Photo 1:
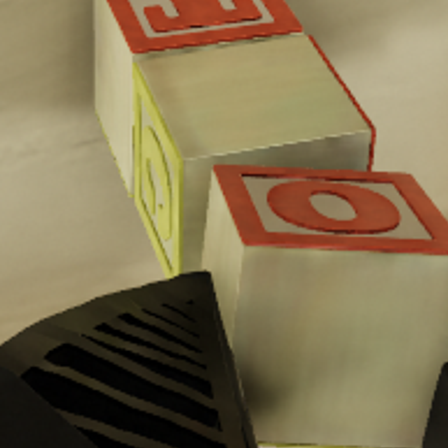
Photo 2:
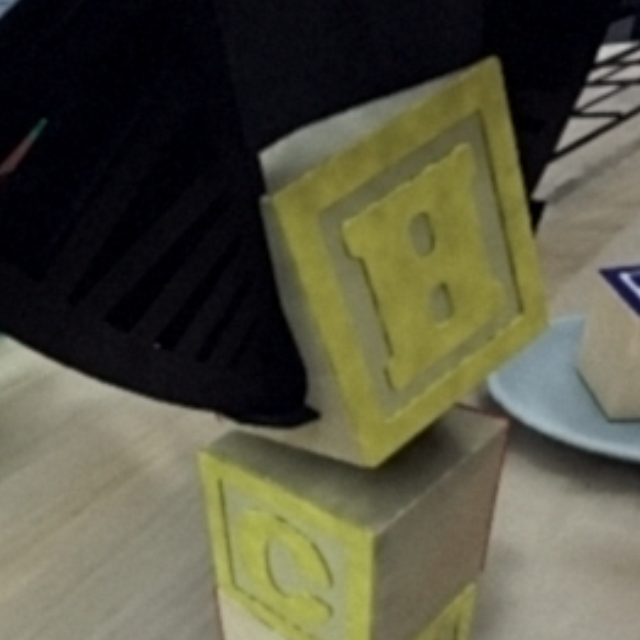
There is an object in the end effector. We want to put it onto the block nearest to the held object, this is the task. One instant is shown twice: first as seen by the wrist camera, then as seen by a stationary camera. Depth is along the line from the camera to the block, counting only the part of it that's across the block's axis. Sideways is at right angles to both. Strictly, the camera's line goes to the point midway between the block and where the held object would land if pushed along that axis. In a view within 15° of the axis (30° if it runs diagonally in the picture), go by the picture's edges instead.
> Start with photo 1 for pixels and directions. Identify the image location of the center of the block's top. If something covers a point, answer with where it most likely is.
(274, 221)
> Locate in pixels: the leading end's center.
(298, 262)
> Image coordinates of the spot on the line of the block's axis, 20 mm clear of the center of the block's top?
(319, 305)
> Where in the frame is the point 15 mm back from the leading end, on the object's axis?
(318, 305)
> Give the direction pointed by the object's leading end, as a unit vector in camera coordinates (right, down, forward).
[0.03, -0.38, 0.92]
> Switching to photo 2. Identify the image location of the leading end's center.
(366, 381)
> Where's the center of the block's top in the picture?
(349, 433)
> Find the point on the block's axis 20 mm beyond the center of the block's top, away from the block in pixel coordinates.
(351, 293)
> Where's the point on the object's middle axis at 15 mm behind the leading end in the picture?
(328, 273)
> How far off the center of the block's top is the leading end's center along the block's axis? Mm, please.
8.1 mm
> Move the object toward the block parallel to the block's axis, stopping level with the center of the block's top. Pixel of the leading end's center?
(364, 434)
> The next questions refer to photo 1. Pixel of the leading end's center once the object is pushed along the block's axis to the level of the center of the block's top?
(280, 229)
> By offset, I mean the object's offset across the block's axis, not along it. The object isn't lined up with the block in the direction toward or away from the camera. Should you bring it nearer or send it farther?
Nearer
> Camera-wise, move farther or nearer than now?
Nearer
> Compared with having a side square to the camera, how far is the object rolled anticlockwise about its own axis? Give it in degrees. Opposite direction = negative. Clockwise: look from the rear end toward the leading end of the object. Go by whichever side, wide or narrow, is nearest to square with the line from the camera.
-30
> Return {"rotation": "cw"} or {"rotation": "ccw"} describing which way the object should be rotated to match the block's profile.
{"rotation": "ccw"}
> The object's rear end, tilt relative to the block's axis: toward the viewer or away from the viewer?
toward
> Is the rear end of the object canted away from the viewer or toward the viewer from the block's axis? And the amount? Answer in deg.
18 deg toward
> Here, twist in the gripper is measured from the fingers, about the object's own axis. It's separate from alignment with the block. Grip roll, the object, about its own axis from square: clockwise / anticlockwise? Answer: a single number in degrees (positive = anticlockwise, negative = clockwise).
0
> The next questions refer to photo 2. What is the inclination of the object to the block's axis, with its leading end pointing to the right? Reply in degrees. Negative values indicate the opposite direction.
+18
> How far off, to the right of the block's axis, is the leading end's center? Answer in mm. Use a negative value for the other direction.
+2.0
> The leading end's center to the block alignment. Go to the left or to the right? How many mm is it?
2.0 mm left
